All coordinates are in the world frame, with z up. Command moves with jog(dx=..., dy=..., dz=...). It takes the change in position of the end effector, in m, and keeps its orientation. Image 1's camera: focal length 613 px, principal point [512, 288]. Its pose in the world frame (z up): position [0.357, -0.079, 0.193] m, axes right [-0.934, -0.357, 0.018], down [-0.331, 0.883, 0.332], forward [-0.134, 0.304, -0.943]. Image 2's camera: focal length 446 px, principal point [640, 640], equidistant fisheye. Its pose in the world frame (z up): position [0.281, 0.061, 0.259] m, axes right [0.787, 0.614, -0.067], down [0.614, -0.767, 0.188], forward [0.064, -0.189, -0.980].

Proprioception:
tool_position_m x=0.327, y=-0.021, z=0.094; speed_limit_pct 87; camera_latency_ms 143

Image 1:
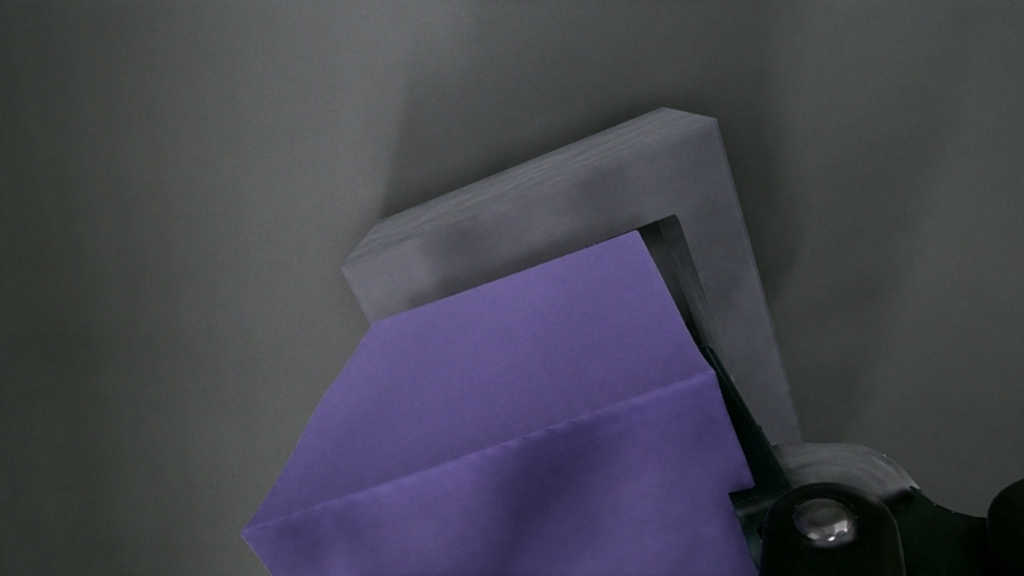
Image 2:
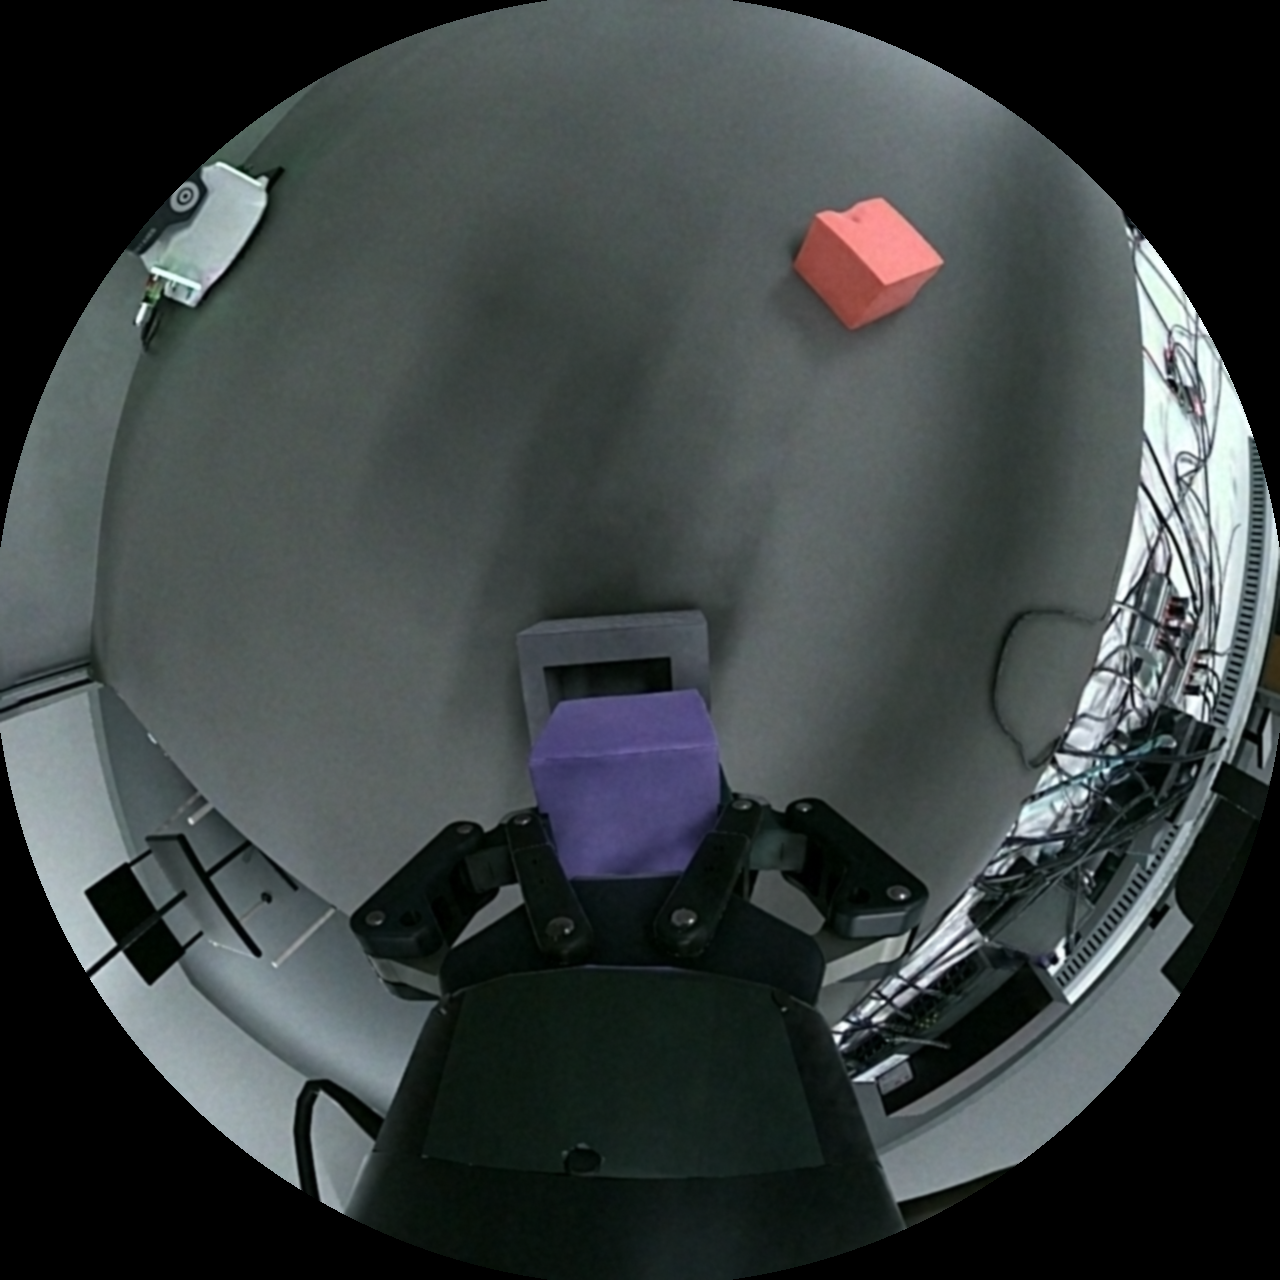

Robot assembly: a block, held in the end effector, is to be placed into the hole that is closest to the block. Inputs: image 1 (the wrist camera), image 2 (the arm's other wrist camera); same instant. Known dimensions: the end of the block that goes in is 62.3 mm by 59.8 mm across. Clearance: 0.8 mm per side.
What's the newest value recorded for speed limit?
87%
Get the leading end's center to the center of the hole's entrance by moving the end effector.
jog(dx=-0.014, dy=-0.002, dz=-0.022)
